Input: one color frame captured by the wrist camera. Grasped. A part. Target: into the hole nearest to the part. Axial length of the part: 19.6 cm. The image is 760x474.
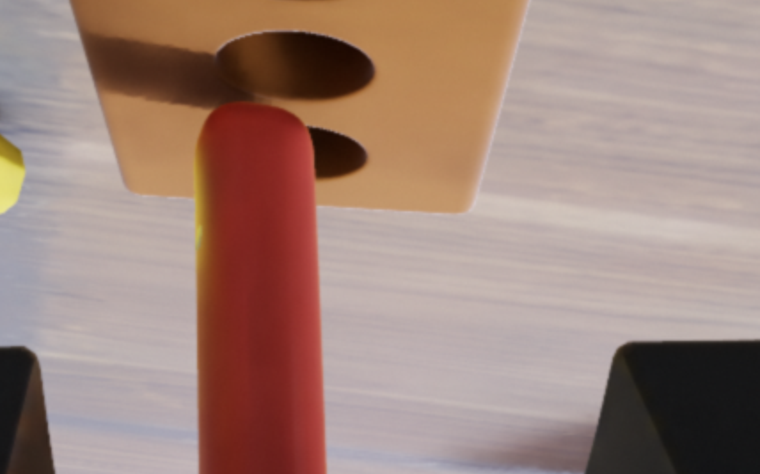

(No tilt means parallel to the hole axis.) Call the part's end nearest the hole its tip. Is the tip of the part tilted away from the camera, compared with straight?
Yes

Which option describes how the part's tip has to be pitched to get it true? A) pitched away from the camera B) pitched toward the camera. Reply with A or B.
B

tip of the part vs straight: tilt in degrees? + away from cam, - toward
+10°

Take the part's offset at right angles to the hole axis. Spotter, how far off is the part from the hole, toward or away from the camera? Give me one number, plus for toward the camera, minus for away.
-7 mm

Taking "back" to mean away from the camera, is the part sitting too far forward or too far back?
too far back

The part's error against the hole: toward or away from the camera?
Away

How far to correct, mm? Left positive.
-5 mm
